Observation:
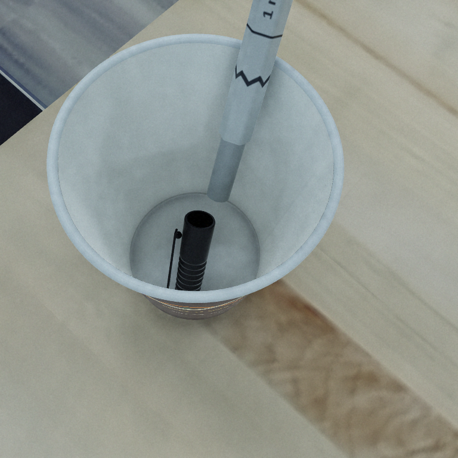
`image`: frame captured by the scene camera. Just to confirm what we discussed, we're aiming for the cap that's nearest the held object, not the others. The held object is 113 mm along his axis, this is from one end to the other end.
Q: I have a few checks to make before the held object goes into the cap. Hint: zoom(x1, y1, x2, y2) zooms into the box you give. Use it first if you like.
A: zoom(130, 100, 270, 240)
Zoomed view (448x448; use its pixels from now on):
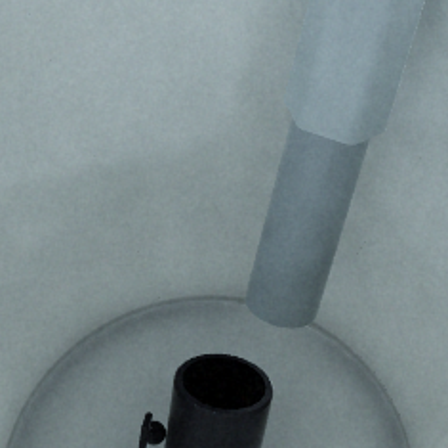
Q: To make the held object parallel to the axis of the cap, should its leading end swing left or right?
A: Right
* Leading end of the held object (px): [281, 303]
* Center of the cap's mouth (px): [224, 382]
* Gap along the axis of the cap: 11.4 mm
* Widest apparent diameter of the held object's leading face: 74 px
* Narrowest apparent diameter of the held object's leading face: 45 px
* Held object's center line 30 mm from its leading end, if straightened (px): [325, 77]
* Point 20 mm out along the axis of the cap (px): [248, 245]
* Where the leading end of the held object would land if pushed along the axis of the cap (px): [266, 379]
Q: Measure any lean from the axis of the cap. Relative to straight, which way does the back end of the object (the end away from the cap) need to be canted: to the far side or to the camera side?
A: Far side
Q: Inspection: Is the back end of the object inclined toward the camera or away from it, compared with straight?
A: The back end is inclined 3° toward the camera.
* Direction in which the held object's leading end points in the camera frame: [-0.23, 0.73, 0.65]
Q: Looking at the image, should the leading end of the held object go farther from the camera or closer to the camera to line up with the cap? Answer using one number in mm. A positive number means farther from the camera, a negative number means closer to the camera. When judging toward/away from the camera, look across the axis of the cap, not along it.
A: -2.3
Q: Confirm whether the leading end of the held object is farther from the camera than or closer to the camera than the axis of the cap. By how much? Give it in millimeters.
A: Farther, 2.3 mm
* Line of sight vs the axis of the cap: 53°
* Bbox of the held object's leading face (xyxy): [244, 280, 317, 328]
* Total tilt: 5°
